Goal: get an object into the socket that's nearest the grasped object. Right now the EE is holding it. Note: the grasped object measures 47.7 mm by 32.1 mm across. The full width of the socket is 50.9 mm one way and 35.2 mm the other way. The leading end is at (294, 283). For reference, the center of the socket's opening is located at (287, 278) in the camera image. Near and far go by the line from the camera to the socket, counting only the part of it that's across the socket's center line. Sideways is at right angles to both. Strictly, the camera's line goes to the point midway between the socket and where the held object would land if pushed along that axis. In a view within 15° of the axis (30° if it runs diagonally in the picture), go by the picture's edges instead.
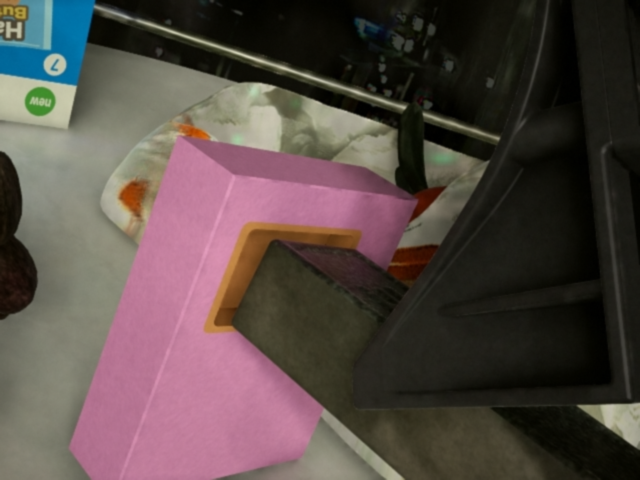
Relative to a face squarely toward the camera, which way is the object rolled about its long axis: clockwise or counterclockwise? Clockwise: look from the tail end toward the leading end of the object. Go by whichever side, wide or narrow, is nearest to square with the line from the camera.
Counterclockwise
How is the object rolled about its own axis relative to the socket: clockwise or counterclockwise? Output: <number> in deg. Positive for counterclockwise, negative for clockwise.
-5
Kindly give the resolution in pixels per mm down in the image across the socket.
3.0
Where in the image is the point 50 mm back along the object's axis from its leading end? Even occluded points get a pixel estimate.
(405, 370)
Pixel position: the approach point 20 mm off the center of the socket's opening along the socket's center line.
(326, 309)
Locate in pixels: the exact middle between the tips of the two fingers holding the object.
(395, 385)
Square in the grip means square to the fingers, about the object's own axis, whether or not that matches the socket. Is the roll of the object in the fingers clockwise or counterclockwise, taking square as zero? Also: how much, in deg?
Counterclockwise, 4°
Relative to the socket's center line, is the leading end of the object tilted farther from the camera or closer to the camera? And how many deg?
Closer, 4°
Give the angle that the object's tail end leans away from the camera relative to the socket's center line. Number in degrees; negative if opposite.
4
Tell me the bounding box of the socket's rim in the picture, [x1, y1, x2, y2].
[211, 228, 355, 326]
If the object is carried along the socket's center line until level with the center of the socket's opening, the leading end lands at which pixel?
(288, 278)
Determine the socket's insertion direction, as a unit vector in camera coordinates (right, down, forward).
[-0.65, -0.47, 0.60]
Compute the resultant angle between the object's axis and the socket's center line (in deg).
4°
